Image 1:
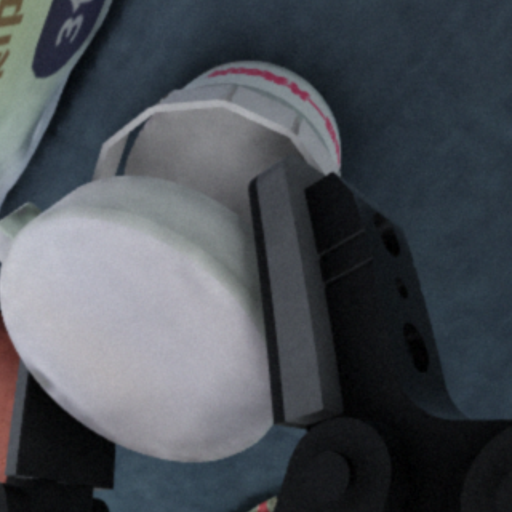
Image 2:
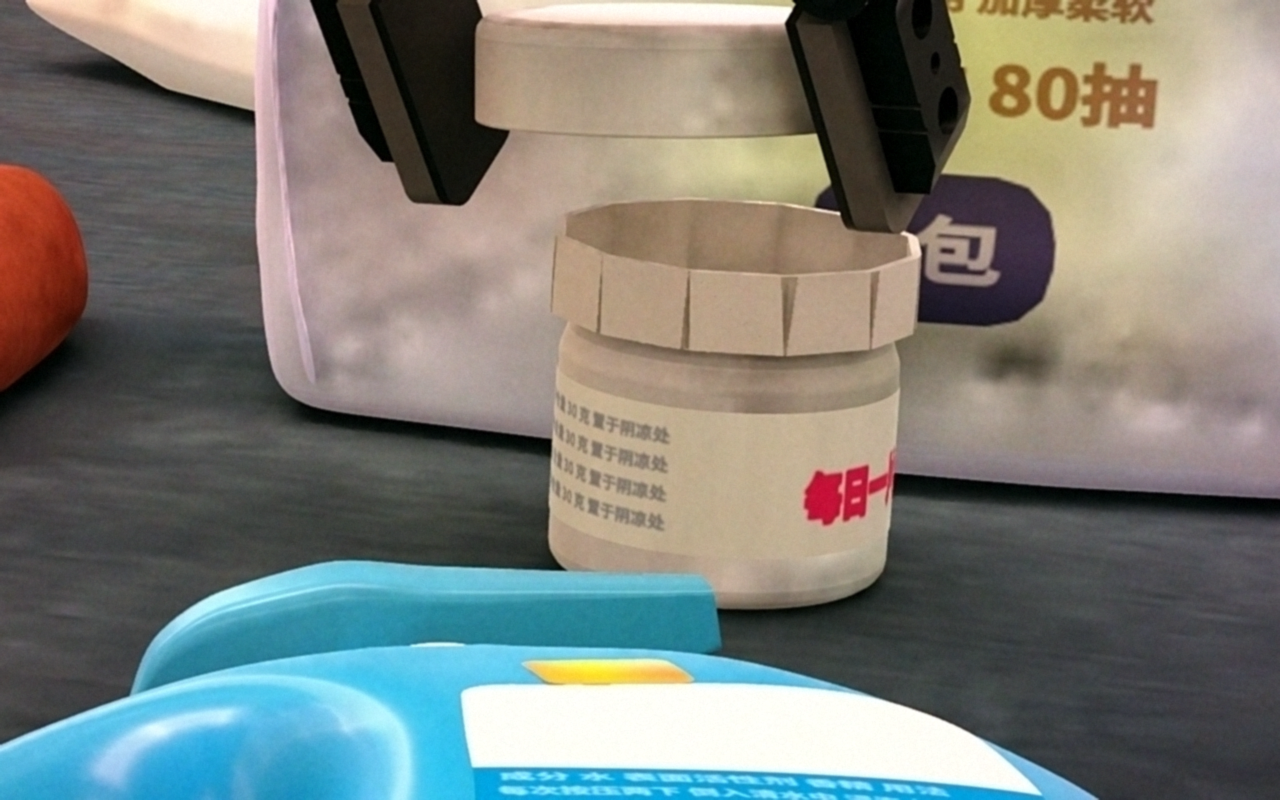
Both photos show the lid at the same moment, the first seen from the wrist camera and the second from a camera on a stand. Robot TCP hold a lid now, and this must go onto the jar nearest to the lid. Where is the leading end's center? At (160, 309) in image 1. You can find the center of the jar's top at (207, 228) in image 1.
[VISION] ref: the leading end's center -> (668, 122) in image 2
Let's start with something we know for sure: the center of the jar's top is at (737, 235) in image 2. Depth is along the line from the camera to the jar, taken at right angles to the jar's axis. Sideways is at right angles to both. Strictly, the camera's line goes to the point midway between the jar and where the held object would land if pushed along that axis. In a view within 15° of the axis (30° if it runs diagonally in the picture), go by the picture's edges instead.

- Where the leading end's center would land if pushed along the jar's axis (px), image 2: (662, 230)
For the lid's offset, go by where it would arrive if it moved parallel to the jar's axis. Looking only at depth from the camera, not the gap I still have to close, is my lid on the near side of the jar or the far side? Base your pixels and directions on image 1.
It's on the far side.
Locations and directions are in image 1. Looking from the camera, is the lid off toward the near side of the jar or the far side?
Far side
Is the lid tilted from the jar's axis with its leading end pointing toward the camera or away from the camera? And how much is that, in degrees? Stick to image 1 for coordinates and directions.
Toward, 3°
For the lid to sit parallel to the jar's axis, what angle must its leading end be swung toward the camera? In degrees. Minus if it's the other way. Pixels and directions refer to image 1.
-3
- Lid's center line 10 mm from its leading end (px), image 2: (669, 48)
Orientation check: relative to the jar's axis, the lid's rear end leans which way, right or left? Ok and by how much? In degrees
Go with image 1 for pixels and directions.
Left, 5°
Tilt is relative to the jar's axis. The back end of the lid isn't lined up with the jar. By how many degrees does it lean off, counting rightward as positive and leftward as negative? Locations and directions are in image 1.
-5°
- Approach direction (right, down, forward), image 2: [-0.06, 0.97, 0.24]
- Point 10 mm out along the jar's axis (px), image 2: (741, 163)
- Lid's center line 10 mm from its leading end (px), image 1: (133, 344)
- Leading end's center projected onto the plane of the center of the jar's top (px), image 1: (186, 265)
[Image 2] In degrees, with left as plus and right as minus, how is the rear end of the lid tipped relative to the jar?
+3°
